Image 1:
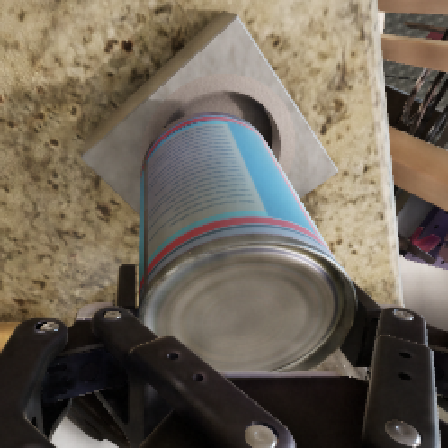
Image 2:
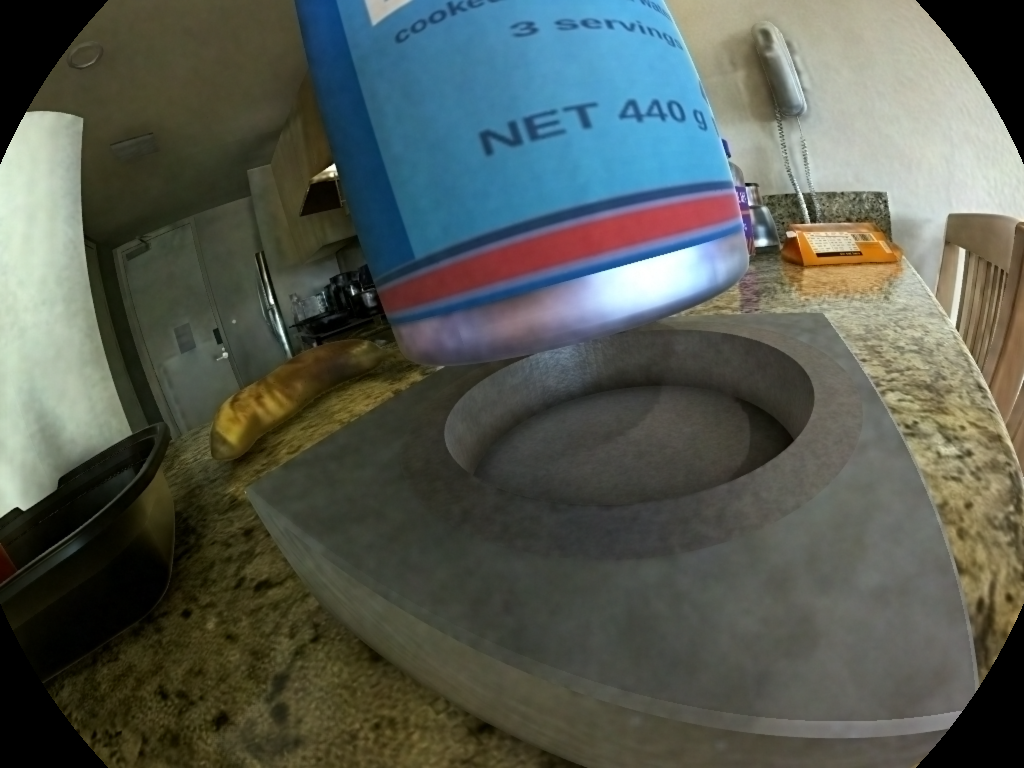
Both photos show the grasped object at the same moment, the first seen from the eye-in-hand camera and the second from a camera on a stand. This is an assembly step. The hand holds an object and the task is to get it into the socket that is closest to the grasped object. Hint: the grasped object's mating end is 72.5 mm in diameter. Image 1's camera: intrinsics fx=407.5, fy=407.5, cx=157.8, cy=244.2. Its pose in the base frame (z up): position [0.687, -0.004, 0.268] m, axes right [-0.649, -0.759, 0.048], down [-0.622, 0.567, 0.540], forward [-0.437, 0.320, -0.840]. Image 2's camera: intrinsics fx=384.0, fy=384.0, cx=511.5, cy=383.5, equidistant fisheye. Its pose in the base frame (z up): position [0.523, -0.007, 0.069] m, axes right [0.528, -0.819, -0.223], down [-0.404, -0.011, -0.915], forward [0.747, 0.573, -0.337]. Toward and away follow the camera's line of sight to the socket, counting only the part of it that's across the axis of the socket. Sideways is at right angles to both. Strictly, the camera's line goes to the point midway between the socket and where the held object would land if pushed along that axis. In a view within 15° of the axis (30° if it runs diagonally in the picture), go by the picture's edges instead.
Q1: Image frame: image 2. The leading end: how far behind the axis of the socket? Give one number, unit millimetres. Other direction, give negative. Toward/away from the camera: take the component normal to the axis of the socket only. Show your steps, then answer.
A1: Image 2: leading end at (572, 297), socket at (625, 382)
Image 1: leading end at (205, 174), socket at (218, 156)
Let g be the gap along the axis, d the offset away from image 2's camera, and s the offset to the right in image 2
s ≈ -7.9 mm
In image 2 it looks 18.6 mm out along the axis: 0.92 g + 0.38 d + 0.02 s = 18.6
In image 1 it looks 5.7 mm out along the axis: 0.39 g - 0.75 d - 0.53 s = 5.7
Solving: g = 17.5 mm, d = 7.1 mm
Answer: 7.1
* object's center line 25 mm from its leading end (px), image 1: (211, 197)
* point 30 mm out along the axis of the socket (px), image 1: (227, 176)
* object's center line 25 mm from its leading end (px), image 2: (537, 181)
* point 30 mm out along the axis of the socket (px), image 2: (600, 230)
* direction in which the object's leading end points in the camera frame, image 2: [0.30, 0.90, 0.33]
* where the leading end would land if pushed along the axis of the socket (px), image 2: (587, 375)
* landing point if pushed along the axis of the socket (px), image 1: (201, 162)
